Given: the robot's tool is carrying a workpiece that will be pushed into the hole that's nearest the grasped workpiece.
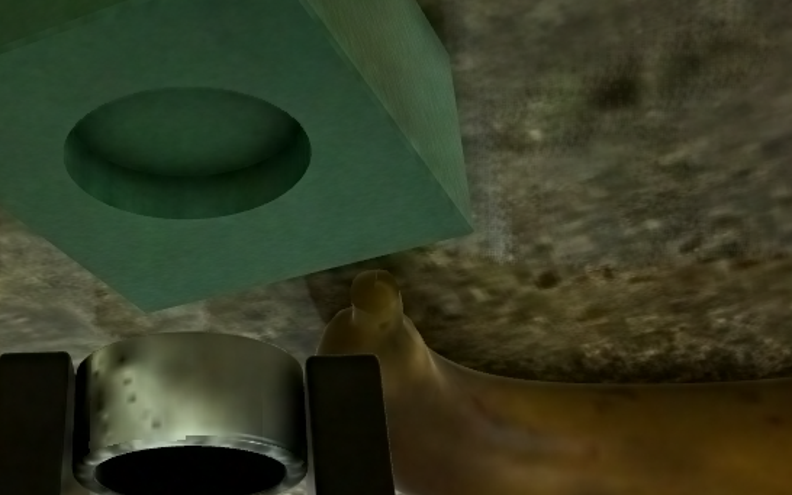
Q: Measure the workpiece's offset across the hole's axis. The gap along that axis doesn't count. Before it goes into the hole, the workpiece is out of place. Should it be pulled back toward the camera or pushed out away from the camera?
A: Pushed out
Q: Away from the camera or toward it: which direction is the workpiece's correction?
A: Away from the camera.
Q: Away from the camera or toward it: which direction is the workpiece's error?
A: Toward the camera.
